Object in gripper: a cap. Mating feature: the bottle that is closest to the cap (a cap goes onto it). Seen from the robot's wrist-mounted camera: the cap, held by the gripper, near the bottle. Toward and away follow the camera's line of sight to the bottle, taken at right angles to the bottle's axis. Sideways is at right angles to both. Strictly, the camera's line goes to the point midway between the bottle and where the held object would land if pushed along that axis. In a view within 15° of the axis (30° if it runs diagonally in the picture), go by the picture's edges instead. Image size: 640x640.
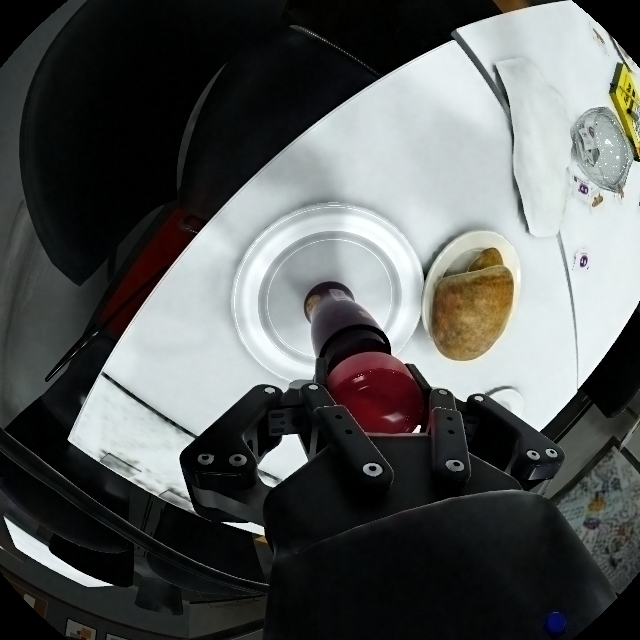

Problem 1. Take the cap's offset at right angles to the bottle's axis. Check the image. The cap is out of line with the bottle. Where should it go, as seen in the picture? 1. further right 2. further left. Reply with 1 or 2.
1

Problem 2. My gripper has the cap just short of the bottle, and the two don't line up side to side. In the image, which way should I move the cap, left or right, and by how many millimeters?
Right, 2.1 mm

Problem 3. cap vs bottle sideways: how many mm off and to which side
2.1 mm, left

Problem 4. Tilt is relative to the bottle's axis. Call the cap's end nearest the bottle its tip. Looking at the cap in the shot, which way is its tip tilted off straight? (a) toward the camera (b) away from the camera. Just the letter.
b

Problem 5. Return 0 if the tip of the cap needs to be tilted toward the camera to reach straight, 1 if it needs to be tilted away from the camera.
0

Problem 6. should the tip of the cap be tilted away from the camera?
no

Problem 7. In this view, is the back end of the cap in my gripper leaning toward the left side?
Yes
